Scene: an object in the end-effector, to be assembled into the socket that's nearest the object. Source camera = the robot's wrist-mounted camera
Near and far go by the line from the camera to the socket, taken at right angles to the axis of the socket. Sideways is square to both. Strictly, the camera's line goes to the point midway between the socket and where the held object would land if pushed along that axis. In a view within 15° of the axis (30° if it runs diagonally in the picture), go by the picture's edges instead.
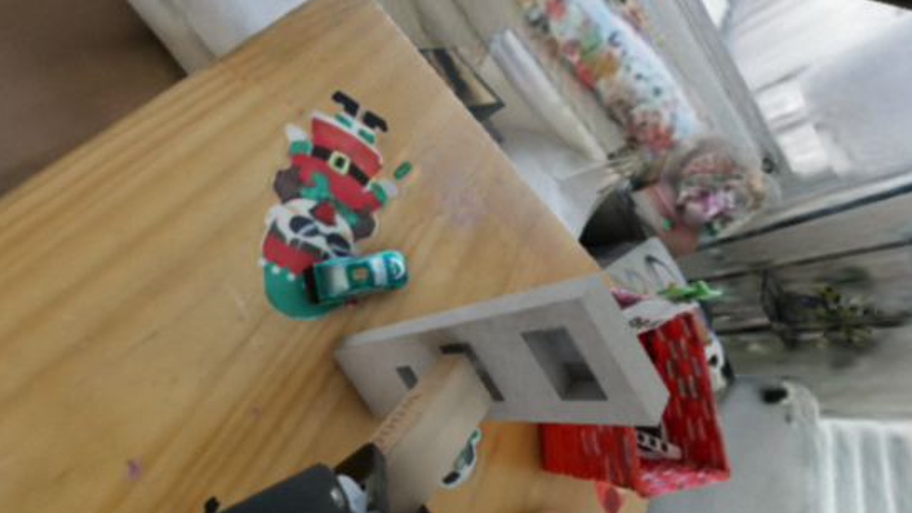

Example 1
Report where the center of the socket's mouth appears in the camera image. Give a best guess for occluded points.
(471, 372)
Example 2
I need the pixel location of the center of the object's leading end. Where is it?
(467, 377)
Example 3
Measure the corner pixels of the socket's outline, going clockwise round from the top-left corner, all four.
(438, 346), (467, 341), (505, 401), (474, 401)
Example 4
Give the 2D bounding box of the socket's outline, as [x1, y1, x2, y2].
[438, 341, 505, 401]
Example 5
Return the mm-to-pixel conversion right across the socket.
2.4
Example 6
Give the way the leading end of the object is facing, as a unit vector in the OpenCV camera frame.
[0.57, -0.50, 0.65]
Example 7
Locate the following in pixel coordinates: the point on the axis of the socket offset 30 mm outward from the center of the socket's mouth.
(428, 423)
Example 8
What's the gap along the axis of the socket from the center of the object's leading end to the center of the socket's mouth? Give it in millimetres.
2.9 mm
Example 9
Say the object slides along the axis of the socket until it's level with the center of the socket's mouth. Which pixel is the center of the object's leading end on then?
(471, 372)
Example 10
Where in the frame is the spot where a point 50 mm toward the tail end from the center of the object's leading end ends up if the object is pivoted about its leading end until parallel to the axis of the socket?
(388, 470)
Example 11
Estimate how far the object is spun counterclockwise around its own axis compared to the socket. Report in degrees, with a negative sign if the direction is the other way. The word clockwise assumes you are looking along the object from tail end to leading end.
-5.4
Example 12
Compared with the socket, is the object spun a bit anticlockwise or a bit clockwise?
clockwise
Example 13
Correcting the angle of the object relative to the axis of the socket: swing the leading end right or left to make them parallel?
Right
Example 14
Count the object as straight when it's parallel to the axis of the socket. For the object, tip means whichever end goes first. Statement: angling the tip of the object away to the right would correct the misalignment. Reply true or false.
true
